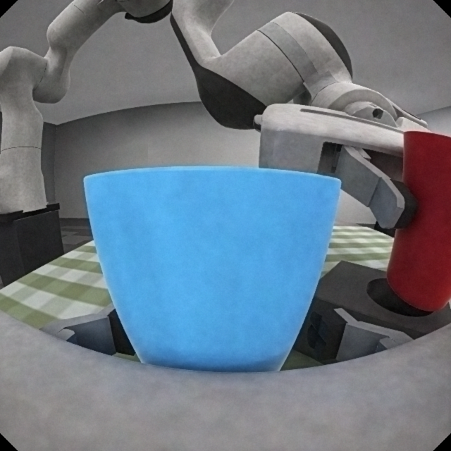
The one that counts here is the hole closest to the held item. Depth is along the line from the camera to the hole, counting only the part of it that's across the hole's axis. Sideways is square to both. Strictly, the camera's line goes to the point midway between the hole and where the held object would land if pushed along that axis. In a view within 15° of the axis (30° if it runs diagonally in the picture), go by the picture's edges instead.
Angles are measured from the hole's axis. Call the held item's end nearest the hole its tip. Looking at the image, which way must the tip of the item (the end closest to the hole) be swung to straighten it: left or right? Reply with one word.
right

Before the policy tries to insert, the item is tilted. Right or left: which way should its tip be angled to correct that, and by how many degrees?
Right, 10 degrees
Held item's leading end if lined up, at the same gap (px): (406, 279)
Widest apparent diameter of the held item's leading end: 68 px
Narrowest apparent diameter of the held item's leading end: 36 px
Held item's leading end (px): (416, 286)

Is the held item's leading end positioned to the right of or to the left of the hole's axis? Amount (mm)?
8.3 mm right

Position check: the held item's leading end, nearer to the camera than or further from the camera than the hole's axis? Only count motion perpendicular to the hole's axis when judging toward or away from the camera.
Nearer

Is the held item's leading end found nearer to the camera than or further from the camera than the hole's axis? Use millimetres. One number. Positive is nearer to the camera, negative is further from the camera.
+6.7
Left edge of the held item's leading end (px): (386, 270)
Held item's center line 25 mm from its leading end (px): (433, 250)
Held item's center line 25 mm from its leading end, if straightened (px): (427, 246)
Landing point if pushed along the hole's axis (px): (411, 302)
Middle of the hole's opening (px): (401, 294)
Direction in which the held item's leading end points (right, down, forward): [-0.01, 0.91, 0.41]

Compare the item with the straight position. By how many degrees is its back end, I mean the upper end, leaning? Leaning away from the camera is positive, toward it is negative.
-8°

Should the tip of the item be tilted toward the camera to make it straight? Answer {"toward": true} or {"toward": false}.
{"toward": true}
